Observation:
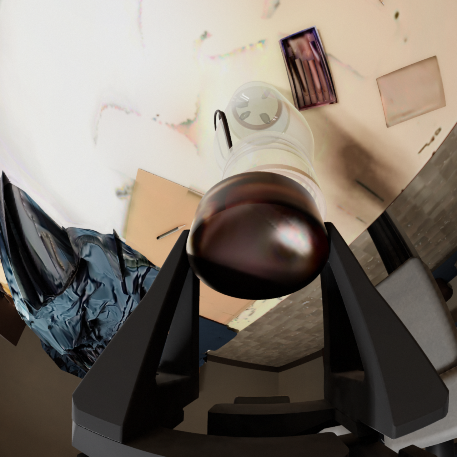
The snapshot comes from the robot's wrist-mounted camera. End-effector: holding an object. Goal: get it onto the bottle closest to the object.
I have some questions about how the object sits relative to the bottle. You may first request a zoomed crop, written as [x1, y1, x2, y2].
[170, 120, 390, 340]
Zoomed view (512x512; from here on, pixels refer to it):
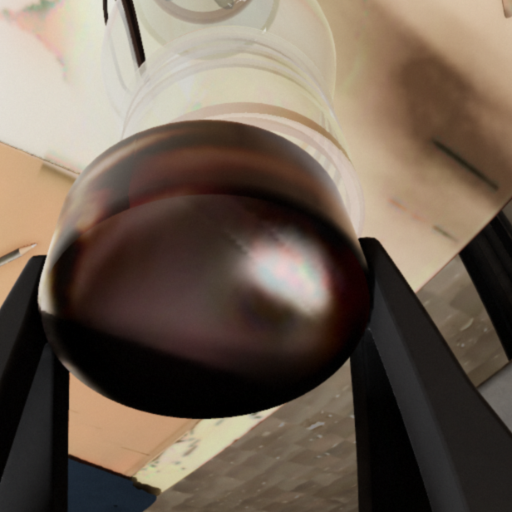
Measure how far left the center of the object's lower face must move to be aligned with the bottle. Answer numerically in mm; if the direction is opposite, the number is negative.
-7.0
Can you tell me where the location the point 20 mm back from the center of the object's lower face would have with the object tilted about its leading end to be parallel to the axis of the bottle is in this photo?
[204, 332]
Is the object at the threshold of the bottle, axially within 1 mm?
yes
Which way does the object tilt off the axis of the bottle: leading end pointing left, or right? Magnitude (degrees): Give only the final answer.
left, 0.7°
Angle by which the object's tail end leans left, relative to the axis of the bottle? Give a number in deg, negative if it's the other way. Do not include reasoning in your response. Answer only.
-0.7
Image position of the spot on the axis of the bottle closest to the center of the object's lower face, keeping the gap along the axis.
[241, 232]
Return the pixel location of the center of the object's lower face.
[203, 249]
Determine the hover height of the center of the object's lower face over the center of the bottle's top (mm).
0.4 mm
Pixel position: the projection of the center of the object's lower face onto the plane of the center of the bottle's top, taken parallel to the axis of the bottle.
[203, 248]
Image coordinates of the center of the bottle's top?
[240, 231]
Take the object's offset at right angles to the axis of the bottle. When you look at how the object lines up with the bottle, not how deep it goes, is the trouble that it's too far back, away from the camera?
Yes
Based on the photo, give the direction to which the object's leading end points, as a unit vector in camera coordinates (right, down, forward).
[0.07, -0.65, 0.75]
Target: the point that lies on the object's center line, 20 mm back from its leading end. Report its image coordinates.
[206, 332]
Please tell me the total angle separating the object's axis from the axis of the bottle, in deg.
0.7°
